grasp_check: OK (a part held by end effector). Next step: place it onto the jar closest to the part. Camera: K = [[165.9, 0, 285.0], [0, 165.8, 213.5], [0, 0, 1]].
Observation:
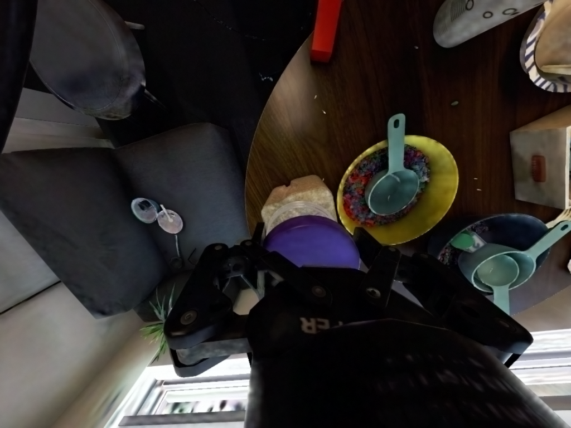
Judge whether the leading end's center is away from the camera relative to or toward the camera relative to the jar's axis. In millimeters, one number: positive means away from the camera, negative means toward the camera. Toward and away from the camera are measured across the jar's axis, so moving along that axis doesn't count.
-1.3
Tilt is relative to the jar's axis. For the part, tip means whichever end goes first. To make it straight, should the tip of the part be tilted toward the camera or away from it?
The tip should be tilted 5° away from the camera.
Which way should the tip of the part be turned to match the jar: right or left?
Right
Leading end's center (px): (306, 257)
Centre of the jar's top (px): (302, 240)
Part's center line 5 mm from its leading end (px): (307, 261)
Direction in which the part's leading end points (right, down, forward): [-0.01, -0.44, 0.90]
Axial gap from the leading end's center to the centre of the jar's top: 35.8 mm
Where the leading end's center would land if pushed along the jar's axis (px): (305, 239)
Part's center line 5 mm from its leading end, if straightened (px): (307, 261)
